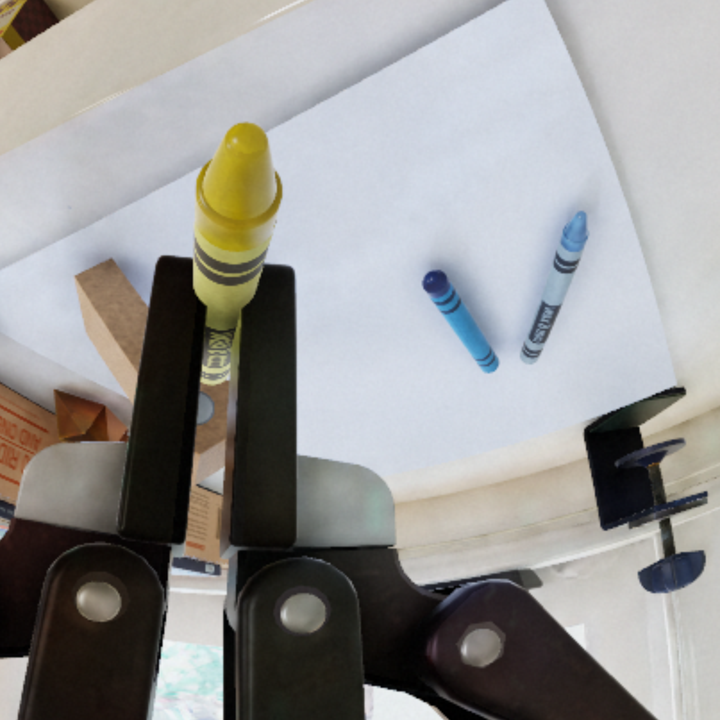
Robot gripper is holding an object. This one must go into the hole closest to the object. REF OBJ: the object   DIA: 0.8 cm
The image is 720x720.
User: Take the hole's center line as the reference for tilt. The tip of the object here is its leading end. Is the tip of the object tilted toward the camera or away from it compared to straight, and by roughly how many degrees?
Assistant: Away from the camera, 13°
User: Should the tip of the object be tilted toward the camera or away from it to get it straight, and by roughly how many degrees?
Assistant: Toward the camera, 13°
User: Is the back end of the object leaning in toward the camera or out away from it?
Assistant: toward
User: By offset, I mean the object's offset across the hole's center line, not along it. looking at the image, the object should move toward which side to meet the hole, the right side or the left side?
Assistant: the left side
